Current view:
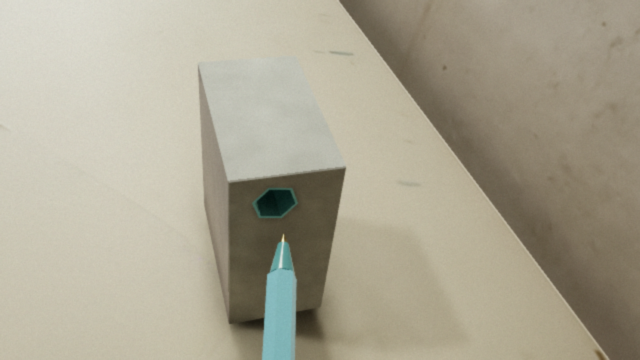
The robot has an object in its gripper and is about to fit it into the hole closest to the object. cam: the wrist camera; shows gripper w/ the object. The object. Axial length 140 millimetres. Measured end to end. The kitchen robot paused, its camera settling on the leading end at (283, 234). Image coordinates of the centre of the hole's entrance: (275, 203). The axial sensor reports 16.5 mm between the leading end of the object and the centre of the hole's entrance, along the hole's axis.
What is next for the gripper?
Swing the object's back end 16° right, pivoting on its leading end. Shift the object 5.0 mm farther from the camera. Then guide it straight in.

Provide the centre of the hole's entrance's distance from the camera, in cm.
18.3 cm

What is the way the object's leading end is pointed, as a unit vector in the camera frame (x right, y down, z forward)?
[-0.01, -0.74, 0.68]

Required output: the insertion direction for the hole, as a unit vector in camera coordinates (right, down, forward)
[-0.28, -0.69, 0.67]

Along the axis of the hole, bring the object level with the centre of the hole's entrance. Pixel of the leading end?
(270, 193)

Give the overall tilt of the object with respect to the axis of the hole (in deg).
16
